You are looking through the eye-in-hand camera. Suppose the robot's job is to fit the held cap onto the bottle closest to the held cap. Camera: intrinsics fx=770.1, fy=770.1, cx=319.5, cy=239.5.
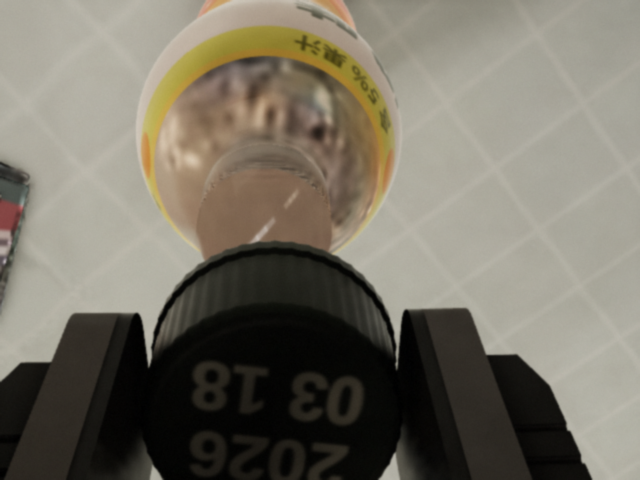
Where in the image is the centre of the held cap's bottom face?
(275, 351)
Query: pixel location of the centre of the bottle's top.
(264, 233)
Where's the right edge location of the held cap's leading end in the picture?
(394, 354)
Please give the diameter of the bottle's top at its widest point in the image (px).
136
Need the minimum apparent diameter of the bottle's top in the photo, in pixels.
124
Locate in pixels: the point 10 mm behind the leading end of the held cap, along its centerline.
(274, 394)
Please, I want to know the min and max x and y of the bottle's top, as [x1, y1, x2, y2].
[195, 168, 331, 293]
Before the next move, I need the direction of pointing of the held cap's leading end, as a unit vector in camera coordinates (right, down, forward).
[-0.04, -0.36, 0.93]
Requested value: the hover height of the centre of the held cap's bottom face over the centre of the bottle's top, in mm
45.8
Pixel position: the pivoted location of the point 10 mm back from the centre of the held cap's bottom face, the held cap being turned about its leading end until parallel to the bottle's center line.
(274, 396)
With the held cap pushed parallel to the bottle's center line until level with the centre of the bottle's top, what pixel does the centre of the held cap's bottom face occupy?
(276, 218)
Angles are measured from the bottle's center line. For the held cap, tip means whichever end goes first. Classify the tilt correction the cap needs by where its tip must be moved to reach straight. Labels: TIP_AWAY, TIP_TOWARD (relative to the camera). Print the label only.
TIP_TOWARD
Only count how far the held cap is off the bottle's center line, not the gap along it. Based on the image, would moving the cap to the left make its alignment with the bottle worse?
No
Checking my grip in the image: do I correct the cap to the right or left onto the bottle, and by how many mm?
Left, 2.1 mm
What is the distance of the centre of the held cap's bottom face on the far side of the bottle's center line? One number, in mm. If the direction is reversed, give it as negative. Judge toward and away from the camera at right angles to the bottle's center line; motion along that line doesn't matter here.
-3.0
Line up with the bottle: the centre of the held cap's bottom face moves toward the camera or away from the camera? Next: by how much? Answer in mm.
3.0 mm away
